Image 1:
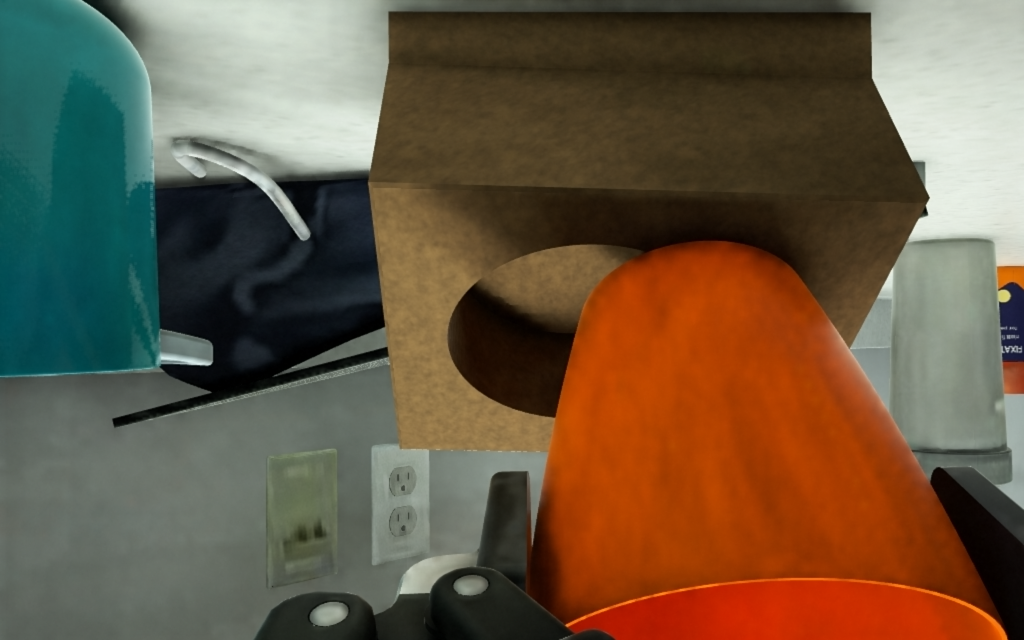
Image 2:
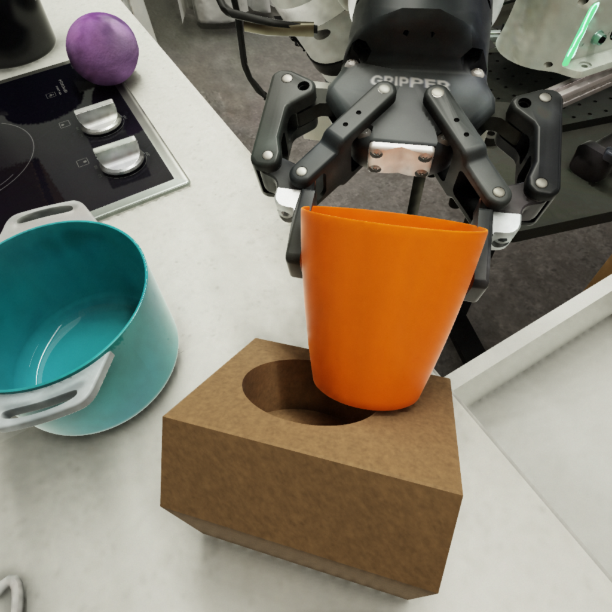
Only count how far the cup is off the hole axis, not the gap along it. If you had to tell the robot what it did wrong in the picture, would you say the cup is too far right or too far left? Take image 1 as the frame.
I'd say it's too far right.
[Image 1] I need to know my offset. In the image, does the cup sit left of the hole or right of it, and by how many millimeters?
Right of it, 25.5 mm
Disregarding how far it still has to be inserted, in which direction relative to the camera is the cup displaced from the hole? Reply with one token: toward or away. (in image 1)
toward
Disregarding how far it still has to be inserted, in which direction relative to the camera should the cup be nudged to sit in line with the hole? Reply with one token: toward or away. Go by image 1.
away
